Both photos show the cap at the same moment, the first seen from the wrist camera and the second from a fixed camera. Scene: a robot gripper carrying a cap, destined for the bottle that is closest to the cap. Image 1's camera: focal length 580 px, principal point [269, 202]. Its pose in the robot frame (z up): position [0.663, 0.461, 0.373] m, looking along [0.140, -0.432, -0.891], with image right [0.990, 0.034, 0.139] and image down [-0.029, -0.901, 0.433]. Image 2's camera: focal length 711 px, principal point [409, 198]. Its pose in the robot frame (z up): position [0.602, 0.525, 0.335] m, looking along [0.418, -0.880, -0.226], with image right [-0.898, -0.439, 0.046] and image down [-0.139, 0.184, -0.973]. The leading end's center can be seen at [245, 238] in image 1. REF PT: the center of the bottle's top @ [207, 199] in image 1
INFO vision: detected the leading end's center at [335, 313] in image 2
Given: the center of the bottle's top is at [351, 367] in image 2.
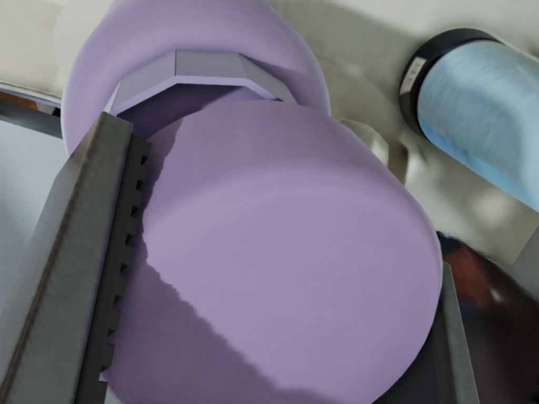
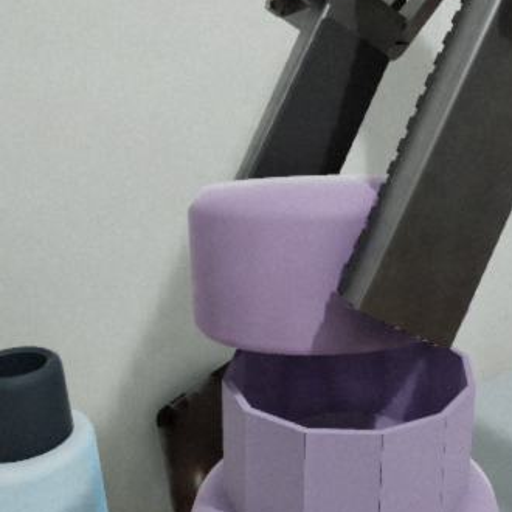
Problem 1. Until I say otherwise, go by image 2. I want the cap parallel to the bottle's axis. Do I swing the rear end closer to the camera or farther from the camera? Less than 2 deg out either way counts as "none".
Closer

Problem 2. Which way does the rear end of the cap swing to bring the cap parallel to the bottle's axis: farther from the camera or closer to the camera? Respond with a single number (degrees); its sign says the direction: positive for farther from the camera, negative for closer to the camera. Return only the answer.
-7.5

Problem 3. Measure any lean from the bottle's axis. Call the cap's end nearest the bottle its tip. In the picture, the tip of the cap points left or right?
right

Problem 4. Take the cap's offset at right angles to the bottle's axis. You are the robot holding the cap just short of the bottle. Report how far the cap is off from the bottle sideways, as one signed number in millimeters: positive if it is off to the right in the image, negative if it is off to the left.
-3.6 mm

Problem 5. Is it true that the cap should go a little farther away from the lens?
No

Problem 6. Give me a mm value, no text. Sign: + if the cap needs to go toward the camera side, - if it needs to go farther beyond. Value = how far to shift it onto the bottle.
7.1
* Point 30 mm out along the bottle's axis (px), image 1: [216, 284]
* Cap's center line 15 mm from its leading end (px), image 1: [264, 288]
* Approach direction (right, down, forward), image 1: [-0.14, -0.43, 0.89]
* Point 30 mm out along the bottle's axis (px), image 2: [355, 222]
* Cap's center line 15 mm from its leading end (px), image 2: [333, 241]
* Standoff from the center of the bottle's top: 8.6 mm
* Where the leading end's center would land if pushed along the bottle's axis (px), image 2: [334, 351]
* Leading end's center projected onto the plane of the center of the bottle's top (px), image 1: [241, 217]

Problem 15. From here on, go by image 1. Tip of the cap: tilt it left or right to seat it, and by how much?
Right by 5.6°

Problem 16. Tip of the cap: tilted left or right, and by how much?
Left by 5.6°
